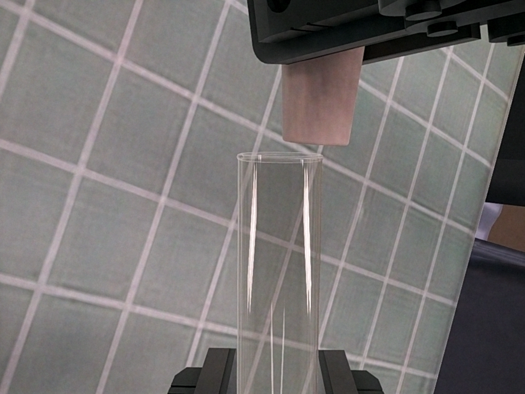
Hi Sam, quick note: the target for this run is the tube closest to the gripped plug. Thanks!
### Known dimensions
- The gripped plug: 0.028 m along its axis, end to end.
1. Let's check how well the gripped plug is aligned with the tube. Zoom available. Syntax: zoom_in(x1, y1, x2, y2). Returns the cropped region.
zoom_in(200, 20, 430, 250)
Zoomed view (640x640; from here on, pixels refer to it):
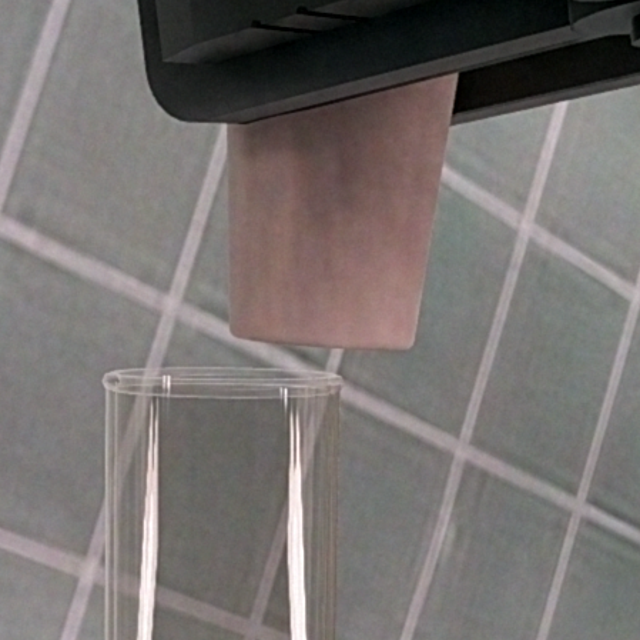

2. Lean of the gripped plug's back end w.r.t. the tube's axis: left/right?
Right

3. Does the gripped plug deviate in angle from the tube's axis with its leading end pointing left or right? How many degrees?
Left, 3°

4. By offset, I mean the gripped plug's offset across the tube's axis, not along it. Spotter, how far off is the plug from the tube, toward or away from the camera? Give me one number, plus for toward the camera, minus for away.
-5 mm

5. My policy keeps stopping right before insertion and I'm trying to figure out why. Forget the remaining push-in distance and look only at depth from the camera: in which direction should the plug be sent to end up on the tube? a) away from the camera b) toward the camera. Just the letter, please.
b

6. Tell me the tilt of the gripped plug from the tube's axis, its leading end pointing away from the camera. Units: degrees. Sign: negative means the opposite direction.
+1

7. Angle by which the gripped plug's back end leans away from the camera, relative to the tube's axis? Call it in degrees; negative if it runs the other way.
-1

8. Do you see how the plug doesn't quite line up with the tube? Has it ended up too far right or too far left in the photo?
It's ended up too far right.

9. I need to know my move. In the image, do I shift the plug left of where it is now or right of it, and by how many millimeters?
Left of it, 8 mm

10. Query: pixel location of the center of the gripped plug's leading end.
(320, 343)

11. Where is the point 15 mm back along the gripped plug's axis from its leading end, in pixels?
(334, 161)

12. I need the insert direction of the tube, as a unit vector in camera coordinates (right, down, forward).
[-0.01, 0.99, 0.12]

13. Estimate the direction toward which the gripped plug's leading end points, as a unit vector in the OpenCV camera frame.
[-0.06, 0.99, 0.14]

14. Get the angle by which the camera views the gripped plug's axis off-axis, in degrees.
87°

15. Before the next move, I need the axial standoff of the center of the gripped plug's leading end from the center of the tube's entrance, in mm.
2 mm

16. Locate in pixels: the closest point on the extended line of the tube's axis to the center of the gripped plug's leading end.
(223, 344)
